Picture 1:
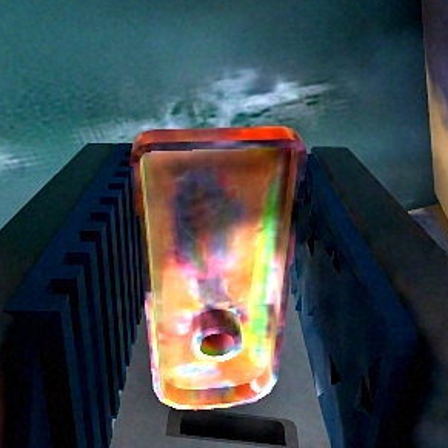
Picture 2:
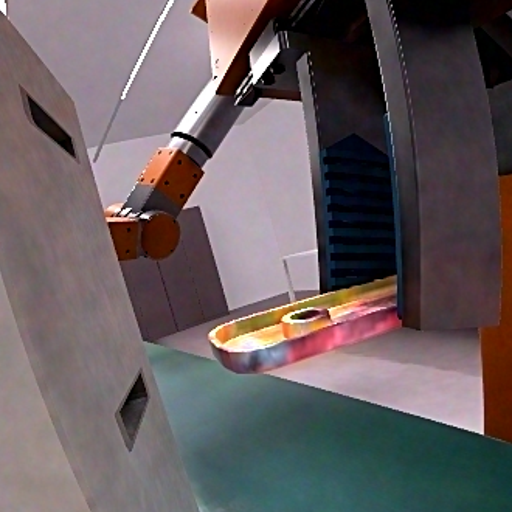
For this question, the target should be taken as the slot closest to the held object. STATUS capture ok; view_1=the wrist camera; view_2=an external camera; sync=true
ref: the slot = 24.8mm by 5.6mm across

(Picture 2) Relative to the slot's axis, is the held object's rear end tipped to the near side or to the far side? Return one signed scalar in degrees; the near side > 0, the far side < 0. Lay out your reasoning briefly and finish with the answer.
If it were straight, the held object would be seen about 89° from end-on
It's seen about 99° from end-on
Its rear end leans 99 - 89 = 10° to the far side, so its leading end points to the near side
Answer: -10

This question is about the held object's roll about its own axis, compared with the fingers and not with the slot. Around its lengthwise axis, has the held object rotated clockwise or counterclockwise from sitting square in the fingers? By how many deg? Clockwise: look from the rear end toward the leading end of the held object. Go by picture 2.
5° counterclockwise

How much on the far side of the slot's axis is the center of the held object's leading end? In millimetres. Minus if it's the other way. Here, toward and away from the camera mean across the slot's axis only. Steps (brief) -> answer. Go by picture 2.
Picture 2: leading end at [216, 354], slot at [136, 403]
Picture 1: leading end at [215, 396], slot at [233, 427]
Let g be the gap along the axis, d the offset away from picture 2's camera, and s the offset downward in picture 2
s ≈ -4.8 mm
In picture 2 it looks 17.5 mm out along the axis: 0.97 g + 0.23 d + 0.01 s = 17.5
In picture 1 it looks -5.7 mm across the axis (right is positive): -0.99 d - 0.12 s = -5.7
Solving: g = 16.6 mm, d = 6.3 mm
Answer: 6.3

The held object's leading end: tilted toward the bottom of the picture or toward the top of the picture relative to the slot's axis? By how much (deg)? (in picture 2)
2° down

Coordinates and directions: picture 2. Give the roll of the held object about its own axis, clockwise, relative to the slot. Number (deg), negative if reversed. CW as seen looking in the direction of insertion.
-6

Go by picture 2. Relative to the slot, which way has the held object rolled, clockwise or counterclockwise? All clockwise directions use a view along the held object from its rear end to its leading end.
Counterclockwise
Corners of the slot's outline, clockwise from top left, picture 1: [181, 409], [283, 421], [286, 446], [179, 434]
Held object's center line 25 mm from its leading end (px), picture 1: [216, 315]
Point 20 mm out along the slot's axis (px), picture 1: [252, 377]
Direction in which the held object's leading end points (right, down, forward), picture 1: [-0.03, 0.84, 0.54]
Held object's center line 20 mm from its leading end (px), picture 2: [307, 325]
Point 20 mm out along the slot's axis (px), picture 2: [241, 374]
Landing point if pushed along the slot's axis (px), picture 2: [136, 377]
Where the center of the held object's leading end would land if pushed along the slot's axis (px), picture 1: [201, 438]

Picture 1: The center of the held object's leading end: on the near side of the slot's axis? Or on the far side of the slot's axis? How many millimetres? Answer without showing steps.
5.3 mm to the near side

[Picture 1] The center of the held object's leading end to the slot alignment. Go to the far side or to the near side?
Far side
